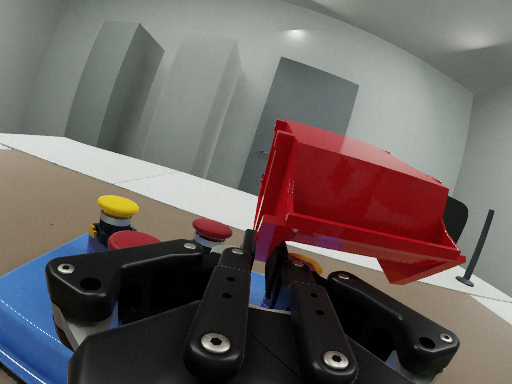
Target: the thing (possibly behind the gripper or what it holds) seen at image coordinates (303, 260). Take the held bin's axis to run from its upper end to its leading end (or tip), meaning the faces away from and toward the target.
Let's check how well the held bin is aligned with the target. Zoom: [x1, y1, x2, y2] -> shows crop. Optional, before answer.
[250, 90, 490, 330]
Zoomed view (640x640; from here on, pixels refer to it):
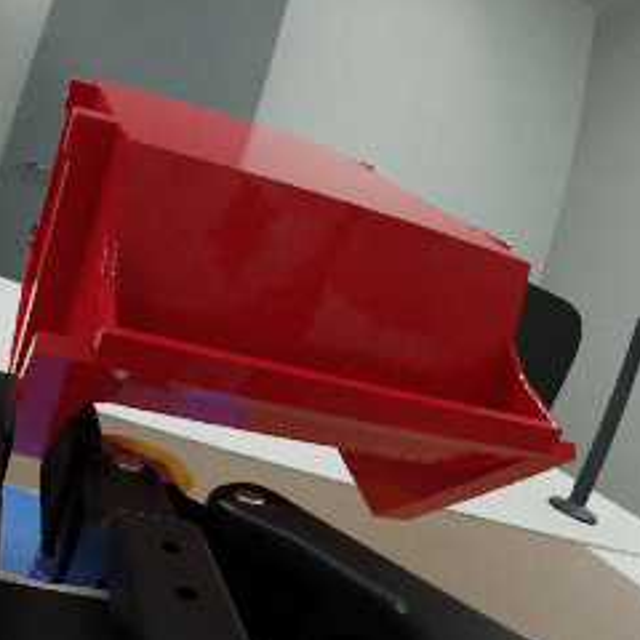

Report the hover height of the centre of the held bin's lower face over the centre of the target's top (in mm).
33.7 mm

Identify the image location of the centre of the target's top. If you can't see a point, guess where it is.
(143, 454)

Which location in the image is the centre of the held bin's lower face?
(181, 360)

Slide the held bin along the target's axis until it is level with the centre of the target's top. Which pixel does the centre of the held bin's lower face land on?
(146, 452)

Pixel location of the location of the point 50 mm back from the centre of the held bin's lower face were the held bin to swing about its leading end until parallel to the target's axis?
(232, 213)

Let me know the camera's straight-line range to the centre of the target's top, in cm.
23.2 cm

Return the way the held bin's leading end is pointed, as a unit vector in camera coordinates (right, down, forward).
[-0.22, 0.91, 0.35]

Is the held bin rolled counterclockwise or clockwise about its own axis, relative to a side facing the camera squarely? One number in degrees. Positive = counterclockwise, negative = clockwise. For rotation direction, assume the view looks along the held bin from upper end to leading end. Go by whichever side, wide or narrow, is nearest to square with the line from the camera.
17

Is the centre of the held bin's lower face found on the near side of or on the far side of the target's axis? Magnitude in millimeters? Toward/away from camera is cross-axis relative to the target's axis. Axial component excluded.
Unclear from this view: somewhere between 2.0 mm to the near side and 11.0 mm to the far side. I'd look again from closer, or from another side.

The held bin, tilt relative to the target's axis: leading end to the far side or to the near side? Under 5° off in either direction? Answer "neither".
Far side
